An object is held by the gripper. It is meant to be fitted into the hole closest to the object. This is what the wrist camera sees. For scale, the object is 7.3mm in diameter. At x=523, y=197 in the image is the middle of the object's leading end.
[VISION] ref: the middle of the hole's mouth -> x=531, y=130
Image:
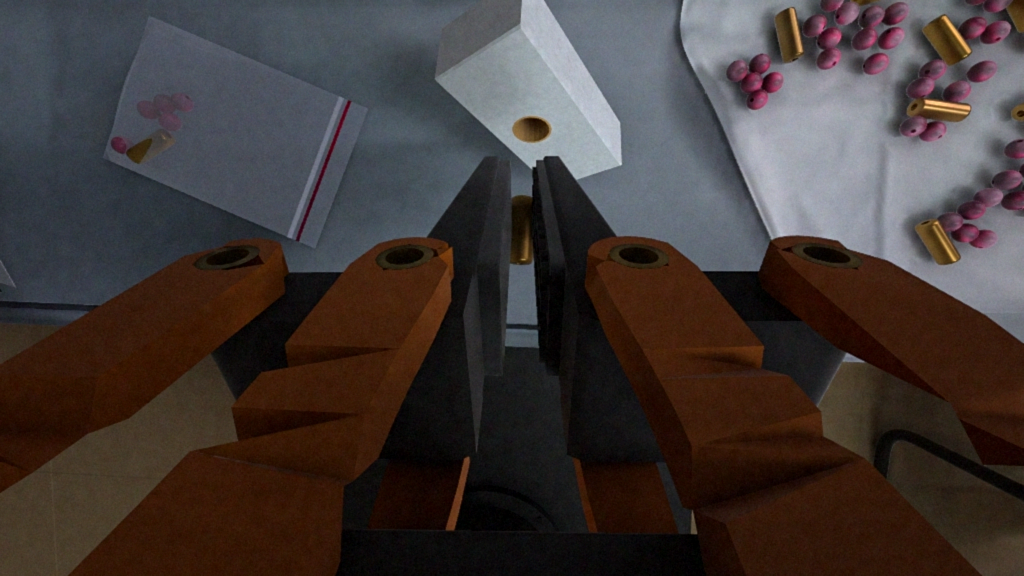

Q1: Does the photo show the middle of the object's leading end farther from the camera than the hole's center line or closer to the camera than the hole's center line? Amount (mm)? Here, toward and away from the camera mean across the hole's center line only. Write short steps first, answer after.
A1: Leading end at x=523, y=197, hole at x=531, y=130
Gap along the axis ≈ 26.3 mm
Pushed straight in, it lands at x=526, y=123
Its miss has a component of 6.5 px closer to the camera
Scale that way ≈ 2.21 px/mm
Offset = 6.5 / 2.21 = 2.9 mm
Answer: 2.9 mm closer
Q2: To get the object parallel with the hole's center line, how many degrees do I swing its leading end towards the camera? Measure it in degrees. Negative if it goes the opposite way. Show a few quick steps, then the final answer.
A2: Leading end at x=523, y=197
10 mm back along its center line: x=521, y=231
If it were straight, that would be at x=521, y=228
The difference has a component of 3.6 px farther from the camera
At about 1.53 px/mm, that's 3.6 / 1.53 = 2.4 mm
Its back end leans asin(2.4 / 10) = 14° that way, so its leading end points closer to the camera
Answer: -14
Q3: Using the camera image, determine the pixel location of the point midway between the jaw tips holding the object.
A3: x=521, y=198
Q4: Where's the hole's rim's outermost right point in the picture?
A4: x=549, y=130
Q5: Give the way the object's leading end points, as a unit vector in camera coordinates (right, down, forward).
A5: [0.04, -1.00, 0.06]
